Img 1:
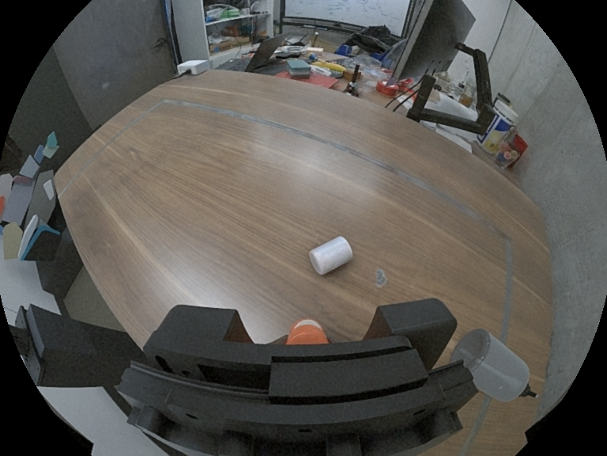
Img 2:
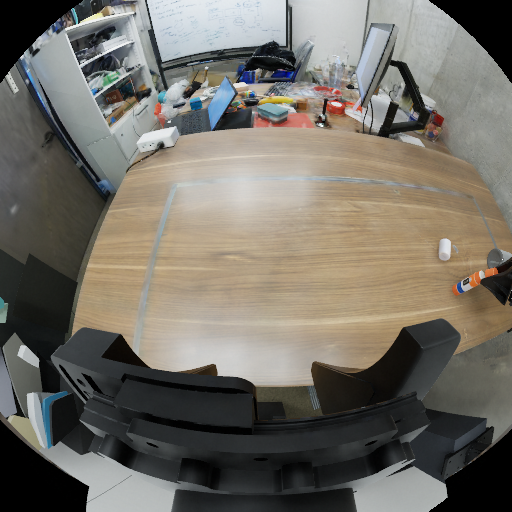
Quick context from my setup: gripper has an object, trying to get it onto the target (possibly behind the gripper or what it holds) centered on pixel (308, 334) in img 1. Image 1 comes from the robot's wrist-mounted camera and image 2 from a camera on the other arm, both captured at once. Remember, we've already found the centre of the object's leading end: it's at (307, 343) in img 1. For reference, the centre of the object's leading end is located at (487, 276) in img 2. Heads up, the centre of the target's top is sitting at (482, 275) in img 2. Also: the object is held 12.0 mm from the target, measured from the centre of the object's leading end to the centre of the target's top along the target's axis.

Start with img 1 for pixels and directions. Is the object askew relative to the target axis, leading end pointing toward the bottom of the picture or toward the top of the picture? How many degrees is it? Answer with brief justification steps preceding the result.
Leading end at (307, 343)
10 mm back along its center line: (307, 346)
If it were straight, that would be at (308, 343)
The difference has a component of 3.4 px toward the bottom of the picture
At about 1.49 px/mm, that's 3.4 / 1.49 = 2.3 mm
Its back end leans asin(2.3 / 10) = 13° that way, so its leading end points toward the top of the picture
Final answer: up, 13°
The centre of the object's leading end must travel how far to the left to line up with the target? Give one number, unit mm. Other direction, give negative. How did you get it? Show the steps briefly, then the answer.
Leading end at (307, 343), target at (308, 334)
Gap along the axis ≈ 12.0 mm
Pushed straight on, it lands at (306, 342)
Its miss has a component of 1.9 px to the left
Scale that way ≈ 1.35 px/mm
Offset = 1.9 / 1.35 = 1.4 mm
Final answer: -1.4
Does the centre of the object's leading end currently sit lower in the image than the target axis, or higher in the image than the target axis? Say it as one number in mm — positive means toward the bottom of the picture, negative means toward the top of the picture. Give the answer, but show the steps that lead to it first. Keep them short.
Leading end at (307, 343), target at (308, 334)
Gap along the axis ≈ 12.0 mm
Pushed straight on, it lands at (306, 342)
Its miss has a component of 8.7 px toward the bottom of the picture
Scale that way ≈ 1.3 px/mm
Offset = 8.7 / 1.3 = 6.7 mm
Final answer: 6.7
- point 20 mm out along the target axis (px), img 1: (310, 333)
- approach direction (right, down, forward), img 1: [-0.05, 0.50, 0.87]
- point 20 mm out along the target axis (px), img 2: (488, 271)
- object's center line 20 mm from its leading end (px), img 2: (494, 274)
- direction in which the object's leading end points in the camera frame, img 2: [0.01, 0.23, 0.97]
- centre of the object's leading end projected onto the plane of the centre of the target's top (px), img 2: (483, 278)
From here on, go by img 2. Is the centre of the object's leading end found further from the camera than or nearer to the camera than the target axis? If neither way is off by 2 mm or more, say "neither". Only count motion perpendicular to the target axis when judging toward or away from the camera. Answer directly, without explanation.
neither
